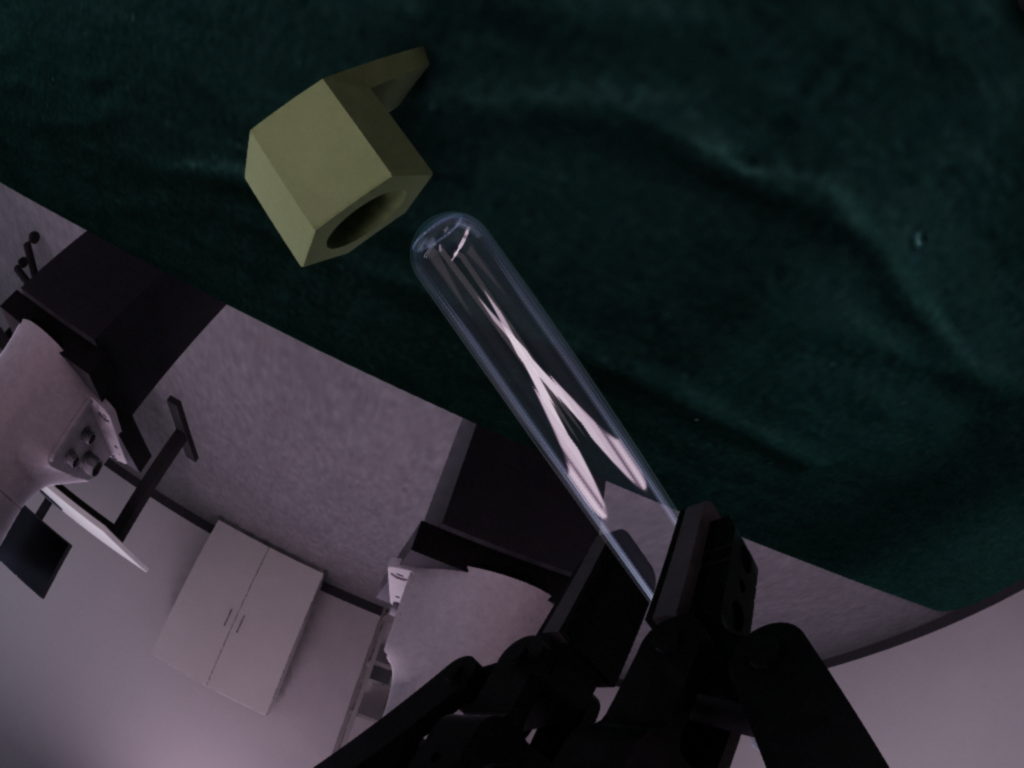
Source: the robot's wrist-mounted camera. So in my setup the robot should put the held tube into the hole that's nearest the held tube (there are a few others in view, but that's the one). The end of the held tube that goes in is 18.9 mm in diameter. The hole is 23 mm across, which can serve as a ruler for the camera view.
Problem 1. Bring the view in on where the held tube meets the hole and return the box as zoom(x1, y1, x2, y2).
zoom(230, 0, 660, 430)
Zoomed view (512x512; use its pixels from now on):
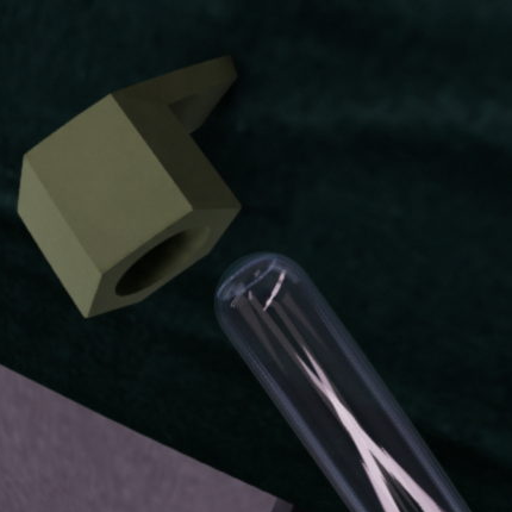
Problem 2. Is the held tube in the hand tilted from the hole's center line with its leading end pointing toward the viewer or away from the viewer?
away
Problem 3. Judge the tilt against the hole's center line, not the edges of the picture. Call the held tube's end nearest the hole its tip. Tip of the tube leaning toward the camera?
No
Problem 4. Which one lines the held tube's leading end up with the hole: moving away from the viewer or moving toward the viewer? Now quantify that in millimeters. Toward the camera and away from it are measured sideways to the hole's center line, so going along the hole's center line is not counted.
7.0 mm away
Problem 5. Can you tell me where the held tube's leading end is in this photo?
[236, 262]
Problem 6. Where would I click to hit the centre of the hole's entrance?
[162, 261]
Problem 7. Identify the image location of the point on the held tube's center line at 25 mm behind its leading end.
[312, 368]
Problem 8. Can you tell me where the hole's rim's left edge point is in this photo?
[117, 295]
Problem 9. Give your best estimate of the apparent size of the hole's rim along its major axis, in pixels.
114
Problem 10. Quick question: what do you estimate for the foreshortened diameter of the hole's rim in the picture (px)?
31
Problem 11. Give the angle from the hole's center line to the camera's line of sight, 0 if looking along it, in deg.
74
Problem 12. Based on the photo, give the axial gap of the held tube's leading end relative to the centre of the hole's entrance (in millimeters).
10.8
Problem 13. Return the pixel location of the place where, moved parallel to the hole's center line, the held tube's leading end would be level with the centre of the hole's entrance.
[205, 219]
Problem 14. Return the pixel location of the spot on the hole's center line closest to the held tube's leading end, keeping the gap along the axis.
[191, 303]
